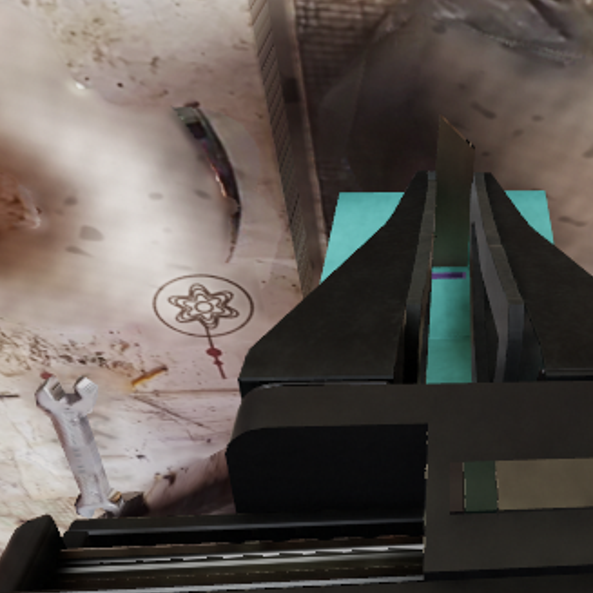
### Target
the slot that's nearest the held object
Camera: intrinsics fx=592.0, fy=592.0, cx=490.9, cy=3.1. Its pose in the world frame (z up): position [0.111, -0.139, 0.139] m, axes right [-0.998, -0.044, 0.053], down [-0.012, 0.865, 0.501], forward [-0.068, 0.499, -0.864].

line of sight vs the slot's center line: 35.3°

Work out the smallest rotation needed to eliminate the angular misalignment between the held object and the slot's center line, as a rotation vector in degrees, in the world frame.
[5, 0, 1]

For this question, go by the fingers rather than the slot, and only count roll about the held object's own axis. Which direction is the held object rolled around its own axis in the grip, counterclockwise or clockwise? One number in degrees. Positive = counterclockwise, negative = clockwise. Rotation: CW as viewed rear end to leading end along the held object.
0.1

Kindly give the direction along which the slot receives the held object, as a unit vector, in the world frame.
[0.00, 1.00, 0.00]
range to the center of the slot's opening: 19.8 cm

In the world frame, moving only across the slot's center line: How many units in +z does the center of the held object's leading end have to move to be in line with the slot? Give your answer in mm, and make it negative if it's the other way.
2.6
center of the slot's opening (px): (441, 275)

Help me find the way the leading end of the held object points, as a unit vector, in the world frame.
[0.02, 1.00, -0.09]
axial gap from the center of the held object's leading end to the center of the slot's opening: 1.2 mm
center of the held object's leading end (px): (447, 265)

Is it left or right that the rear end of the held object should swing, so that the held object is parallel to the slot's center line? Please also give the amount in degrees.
1.0° left

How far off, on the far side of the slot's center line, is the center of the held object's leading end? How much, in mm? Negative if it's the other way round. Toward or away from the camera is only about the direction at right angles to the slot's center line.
2.5

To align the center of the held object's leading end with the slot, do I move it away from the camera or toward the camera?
toward

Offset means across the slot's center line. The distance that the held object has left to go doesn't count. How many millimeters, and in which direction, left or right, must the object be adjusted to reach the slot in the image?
1.8 mm, left

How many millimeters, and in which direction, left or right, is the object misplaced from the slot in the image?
1.8 mm, right
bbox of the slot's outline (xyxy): [420, 272, 462, 279]

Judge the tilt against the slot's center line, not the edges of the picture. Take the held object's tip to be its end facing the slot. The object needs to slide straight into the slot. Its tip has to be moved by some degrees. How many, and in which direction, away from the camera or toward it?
5.2 degrees, toward the camera.
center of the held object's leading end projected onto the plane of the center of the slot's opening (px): (447, 268)
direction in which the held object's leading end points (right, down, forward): [-0.07, 0.82, 0.57]
